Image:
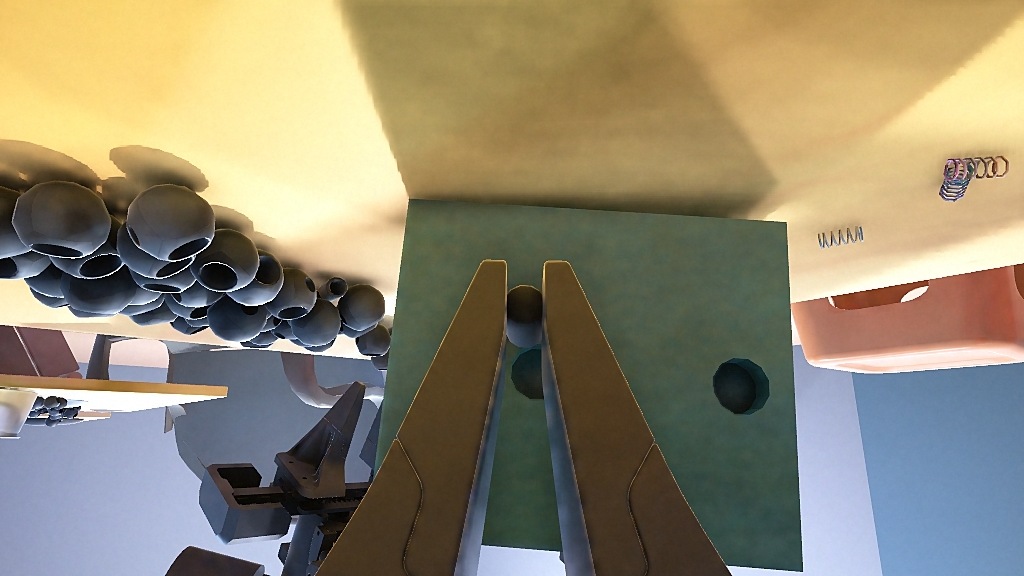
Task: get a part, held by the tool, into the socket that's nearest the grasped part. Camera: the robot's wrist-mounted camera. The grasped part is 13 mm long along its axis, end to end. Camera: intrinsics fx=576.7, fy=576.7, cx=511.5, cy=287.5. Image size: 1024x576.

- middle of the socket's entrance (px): [538, 371]
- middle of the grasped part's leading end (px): [525, 330]
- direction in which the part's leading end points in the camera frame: [0.04, 0.44, 0.90]
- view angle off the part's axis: 22 degrees
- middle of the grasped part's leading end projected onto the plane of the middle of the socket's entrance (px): [524, 348]
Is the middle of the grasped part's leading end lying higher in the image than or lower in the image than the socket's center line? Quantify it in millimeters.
higher, 5 mm
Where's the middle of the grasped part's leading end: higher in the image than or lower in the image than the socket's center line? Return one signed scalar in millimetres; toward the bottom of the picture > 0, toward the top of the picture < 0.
-5
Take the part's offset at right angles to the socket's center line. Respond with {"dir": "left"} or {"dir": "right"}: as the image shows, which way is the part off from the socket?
{"dir": "left"}
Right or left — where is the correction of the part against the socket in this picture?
Right
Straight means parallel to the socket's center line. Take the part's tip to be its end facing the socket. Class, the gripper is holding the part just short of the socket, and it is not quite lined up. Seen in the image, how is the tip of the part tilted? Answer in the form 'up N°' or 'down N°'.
down 11°
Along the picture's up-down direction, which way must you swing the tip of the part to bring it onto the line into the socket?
Upward
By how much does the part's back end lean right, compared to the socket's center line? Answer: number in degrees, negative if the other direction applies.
-1
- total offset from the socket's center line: 6 mm
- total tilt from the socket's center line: 11 degrees
